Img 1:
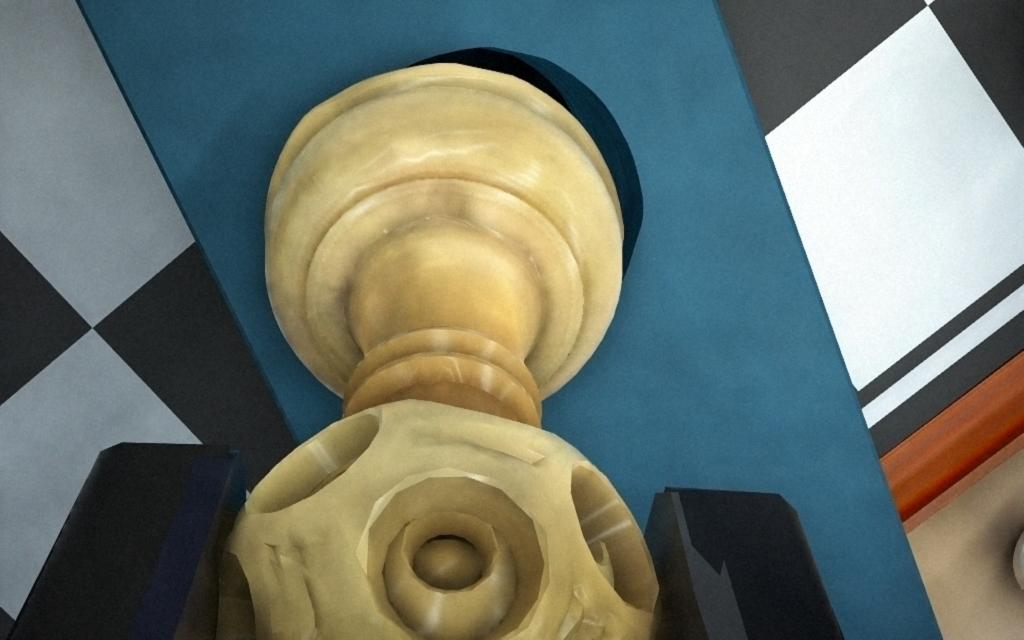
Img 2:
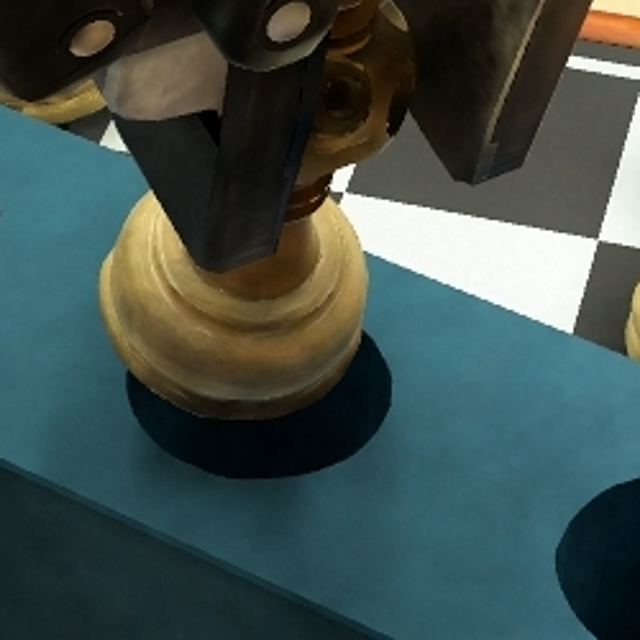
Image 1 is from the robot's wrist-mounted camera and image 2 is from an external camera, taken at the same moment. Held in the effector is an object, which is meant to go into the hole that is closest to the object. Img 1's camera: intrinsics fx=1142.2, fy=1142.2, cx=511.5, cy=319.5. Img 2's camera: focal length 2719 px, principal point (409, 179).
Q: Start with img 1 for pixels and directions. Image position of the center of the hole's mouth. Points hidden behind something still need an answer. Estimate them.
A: (482, 213)

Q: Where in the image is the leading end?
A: (443, 231)

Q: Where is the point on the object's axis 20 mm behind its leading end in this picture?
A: (438, 367)

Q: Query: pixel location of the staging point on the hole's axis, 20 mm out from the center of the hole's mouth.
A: (496, 251)

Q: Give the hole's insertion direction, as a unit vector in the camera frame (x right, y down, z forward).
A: [-0.08, -0.23, 0.97]

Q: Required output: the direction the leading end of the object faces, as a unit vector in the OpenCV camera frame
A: [-0.04, -0.51, 0.86]

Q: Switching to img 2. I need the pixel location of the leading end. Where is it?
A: (230, 310)

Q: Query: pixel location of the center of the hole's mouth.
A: (260, 385)

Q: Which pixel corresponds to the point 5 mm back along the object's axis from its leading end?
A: (237, 284)

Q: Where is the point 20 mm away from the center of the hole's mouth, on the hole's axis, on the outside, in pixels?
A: (263, 246)

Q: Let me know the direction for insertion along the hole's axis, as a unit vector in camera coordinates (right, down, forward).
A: [-0.05, 0.78, 0.62]

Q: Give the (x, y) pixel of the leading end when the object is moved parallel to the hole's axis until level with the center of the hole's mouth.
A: (229, 396)

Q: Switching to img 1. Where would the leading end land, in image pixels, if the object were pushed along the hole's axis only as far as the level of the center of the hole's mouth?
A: (440, 209)

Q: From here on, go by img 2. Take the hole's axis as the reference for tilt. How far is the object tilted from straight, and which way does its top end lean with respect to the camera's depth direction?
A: 16 degrees, top end toward the camera

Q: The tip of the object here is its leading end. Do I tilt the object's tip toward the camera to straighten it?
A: Yes.

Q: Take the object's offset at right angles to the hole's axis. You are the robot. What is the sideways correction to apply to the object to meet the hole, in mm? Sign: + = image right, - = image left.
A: +3.3 mm

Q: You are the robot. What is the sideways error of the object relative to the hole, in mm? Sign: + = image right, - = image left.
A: -3.3 mm

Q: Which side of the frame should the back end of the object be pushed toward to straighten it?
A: Left

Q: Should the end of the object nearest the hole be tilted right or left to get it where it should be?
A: right

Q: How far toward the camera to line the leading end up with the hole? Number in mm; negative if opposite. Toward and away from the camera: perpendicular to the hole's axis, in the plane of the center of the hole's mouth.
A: -2.0

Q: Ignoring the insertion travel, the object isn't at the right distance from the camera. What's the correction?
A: Move it farther from the camera.
